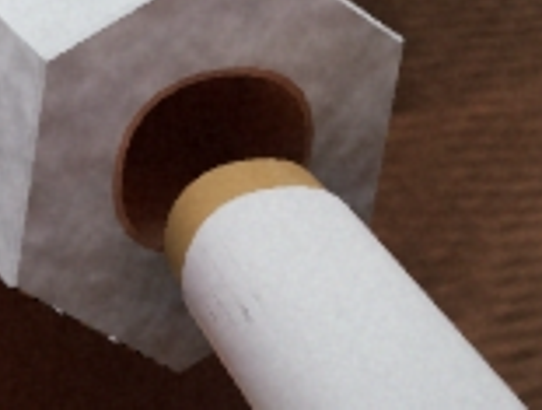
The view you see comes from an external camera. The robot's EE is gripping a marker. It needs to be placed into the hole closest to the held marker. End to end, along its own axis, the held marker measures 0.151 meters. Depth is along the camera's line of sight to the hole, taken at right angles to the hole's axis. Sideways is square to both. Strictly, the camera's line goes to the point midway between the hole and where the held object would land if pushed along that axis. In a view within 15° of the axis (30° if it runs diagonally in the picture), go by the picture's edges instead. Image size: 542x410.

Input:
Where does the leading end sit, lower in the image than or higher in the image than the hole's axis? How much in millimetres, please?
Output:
lower, 2.2 mm
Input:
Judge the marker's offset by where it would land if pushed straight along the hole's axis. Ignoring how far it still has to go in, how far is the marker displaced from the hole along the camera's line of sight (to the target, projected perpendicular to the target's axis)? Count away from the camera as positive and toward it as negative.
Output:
+4.4 mm
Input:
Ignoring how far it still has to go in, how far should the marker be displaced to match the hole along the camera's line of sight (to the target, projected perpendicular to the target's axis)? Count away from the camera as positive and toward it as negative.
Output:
-4.4 mm
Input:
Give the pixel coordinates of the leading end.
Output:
(239, 219)
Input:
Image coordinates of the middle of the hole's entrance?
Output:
(215, 161)
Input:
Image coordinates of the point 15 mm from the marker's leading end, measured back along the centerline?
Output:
(321, 328)
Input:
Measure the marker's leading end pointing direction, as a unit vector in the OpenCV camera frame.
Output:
[-0.33, -0.35, 0.88]
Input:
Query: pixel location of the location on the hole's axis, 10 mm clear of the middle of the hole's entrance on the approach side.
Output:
(276, 217)
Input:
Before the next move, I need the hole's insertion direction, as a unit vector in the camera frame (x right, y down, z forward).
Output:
[-0.40, -0.26, 0.88]
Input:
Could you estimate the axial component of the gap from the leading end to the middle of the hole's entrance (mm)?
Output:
1.9 mm
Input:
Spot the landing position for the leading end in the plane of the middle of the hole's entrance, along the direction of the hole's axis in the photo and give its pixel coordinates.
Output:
(228, 208)
